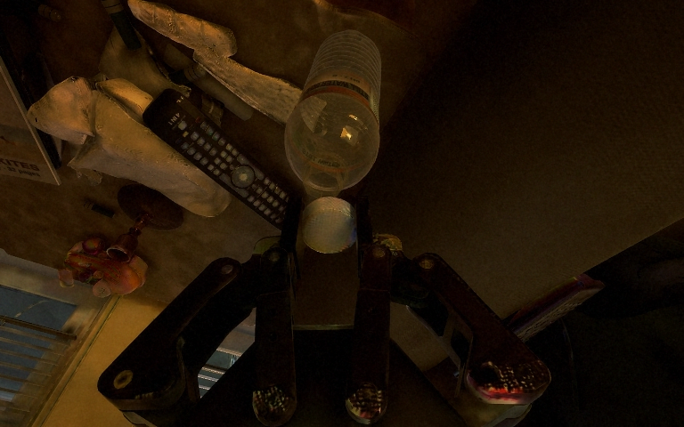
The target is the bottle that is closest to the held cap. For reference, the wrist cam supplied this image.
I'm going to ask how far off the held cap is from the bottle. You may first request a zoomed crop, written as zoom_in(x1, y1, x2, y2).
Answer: zoom_in(260, 140, 390, 270)
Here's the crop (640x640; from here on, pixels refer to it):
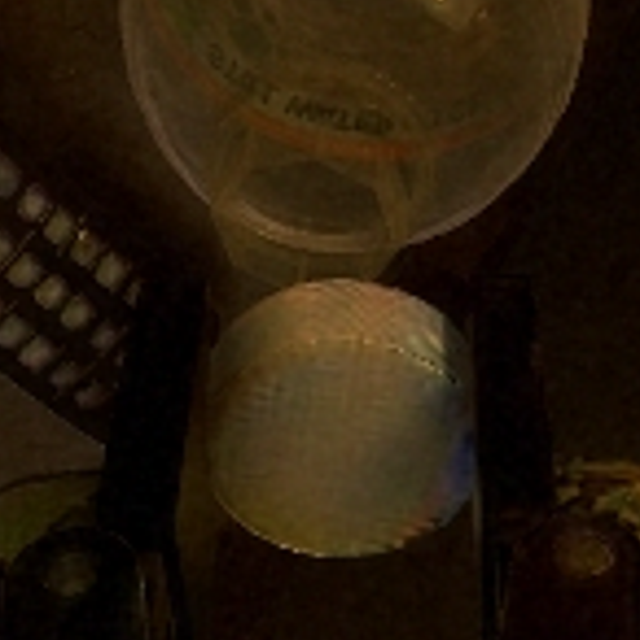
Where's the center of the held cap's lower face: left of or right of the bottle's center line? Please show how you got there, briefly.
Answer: Leading end at x=343, y=394, bottle at x=306, y=226
Gap along the axis ≈ 34.3 mm
Pushed straight on, it lands at x=379, y=189
Its miss has a component of 64.4 px right
Scale that way ≈ 8.37 px/mm
Offset = 64.4 / 8.37 = 7.7 mm
Answer: right
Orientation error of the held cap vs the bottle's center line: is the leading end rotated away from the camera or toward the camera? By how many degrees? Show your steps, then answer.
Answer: Leading end at x=343, y=394
10 mm back along its center line: x=341, y=454
If it were straight, that would be at x=331, y=464
The difference has a component of 10.8 px toward the camera
At about 6.62 px/mm, that's 10.8 / 6.62 = 1.6 mm
Its back end leans asin(1.6 / 10) = 9° that way, so its leading end points away from the camera
Answer: away, 9°
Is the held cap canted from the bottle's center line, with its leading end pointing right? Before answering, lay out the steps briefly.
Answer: Leading end at x=343, y=394
10 mm back along its center line: x=341, y=454
If it were straight, that would be at x=331, y=464
The difference has a component of 8.4 px right
At about 10.0 px/mm, that's 8.4 / 10.0 = 0.8 mm
Its back end leans asin(0.8 / 10) = 5° that way, so its leading end points left
Answer: no
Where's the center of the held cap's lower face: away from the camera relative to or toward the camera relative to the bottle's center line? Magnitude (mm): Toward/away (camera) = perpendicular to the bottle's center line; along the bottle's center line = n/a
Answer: toward, 8.1 mm
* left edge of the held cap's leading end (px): x=204, y=374
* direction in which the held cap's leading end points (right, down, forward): [-0.01, -0.59, 0.81]
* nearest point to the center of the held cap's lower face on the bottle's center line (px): x=261, y=431
